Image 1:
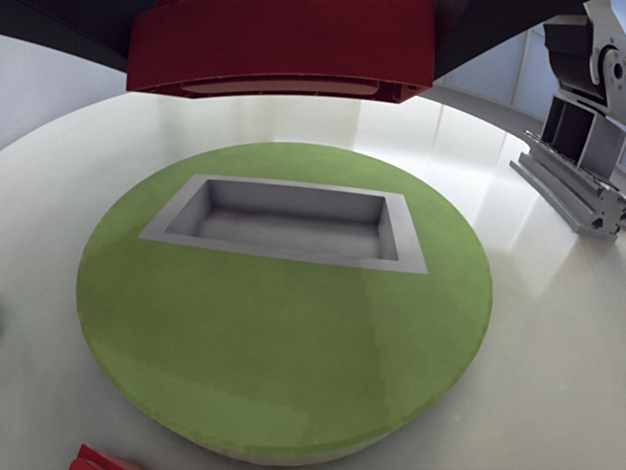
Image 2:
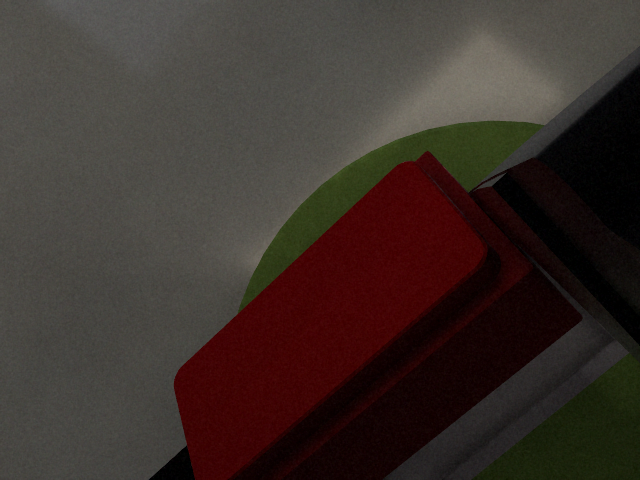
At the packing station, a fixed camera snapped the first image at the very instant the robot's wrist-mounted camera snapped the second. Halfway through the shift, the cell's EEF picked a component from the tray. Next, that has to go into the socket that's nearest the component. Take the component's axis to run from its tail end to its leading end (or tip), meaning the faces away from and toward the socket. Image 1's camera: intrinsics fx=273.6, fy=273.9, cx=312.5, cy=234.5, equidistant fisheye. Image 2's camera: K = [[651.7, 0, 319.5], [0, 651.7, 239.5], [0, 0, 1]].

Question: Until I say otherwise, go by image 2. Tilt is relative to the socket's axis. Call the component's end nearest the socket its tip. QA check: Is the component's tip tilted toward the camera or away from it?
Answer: The tip is tilted 14.9° toward the camera.
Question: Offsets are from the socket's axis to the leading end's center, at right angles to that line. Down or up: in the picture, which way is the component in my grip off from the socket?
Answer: down
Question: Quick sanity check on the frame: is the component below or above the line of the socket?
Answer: Below
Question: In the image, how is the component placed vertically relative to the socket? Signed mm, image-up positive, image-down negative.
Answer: -3.0 mm
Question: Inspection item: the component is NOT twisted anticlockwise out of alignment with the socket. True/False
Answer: True
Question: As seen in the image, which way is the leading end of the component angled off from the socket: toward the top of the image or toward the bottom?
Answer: bottom
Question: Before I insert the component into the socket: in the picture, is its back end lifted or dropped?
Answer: Lifted
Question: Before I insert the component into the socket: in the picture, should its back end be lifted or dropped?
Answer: Dropped
